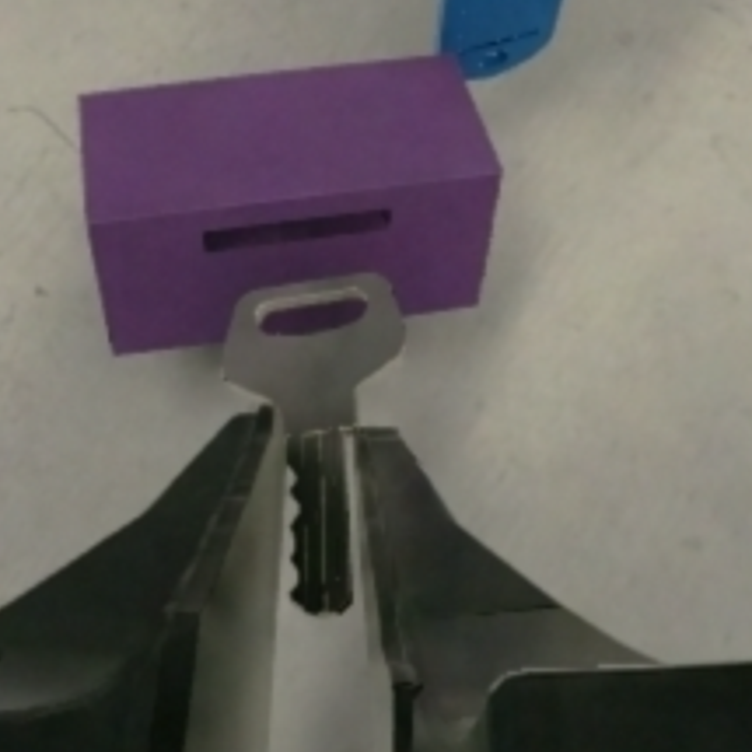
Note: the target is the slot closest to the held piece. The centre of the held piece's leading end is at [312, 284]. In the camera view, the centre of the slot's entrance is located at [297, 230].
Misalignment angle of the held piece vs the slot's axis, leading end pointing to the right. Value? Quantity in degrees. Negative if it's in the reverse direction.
9
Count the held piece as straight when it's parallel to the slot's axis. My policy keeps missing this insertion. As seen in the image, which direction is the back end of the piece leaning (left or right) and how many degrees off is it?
Left, 9 degrees
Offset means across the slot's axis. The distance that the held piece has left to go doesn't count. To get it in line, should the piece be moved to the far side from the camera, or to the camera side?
To the far side from the camera, 2.0 mm.
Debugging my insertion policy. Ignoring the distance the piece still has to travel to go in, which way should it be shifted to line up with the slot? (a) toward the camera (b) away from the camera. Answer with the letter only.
b
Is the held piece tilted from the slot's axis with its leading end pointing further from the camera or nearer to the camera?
Further
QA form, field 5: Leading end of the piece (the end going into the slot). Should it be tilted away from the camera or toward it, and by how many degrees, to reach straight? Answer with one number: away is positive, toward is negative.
-2°
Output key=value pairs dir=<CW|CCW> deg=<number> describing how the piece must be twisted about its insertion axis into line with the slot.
dir=CW deg=13
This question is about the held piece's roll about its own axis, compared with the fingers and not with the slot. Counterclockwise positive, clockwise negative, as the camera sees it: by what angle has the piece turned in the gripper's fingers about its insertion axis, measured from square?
10°
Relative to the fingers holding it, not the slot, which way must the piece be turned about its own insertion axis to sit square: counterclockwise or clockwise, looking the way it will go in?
Clockwise
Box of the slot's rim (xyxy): [202, 208, 391, 253]
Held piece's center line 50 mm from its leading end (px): [320, 614]
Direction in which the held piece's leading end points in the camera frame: [-0.03, -0.74, 0.68]
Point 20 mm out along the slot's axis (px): [322, 336]
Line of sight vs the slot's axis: 48 deg
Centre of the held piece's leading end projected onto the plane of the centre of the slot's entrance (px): [297, 221]
